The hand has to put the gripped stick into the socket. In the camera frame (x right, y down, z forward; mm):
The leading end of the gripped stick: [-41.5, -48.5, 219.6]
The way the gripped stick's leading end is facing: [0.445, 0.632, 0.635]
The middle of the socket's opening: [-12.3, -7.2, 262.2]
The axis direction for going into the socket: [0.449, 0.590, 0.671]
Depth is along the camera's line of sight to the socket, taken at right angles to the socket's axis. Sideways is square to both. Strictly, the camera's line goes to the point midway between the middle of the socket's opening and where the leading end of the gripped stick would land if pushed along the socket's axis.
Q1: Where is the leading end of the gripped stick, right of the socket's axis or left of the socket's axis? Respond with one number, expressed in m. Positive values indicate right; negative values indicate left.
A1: 0.0019
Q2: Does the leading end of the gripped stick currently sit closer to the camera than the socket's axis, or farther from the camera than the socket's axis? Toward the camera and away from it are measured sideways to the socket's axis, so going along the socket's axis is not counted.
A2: Farther
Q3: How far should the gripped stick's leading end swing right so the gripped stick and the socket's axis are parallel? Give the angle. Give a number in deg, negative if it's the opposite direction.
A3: 2
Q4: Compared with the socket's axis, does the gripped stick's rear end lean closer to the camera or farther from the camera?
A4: Farther
